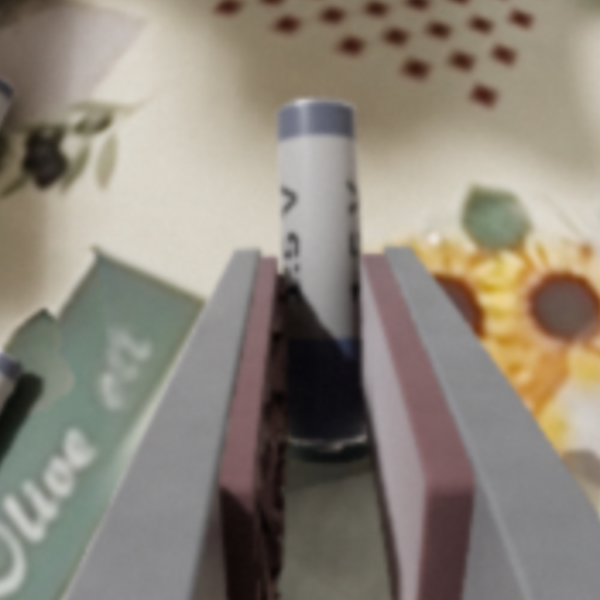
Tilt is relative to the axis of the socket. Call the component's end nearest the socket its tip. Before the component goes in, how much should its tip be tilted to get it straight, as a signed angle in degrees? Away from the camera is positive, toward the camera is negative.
+7.9°

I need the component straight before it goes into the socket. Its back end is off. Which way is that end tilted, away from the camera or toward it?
Away from the camera.

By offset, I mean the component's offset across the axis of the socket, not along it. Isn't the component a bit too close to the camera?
Yes

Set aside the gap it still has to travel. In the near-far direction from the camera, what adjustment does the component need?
Move it farther from the camera.
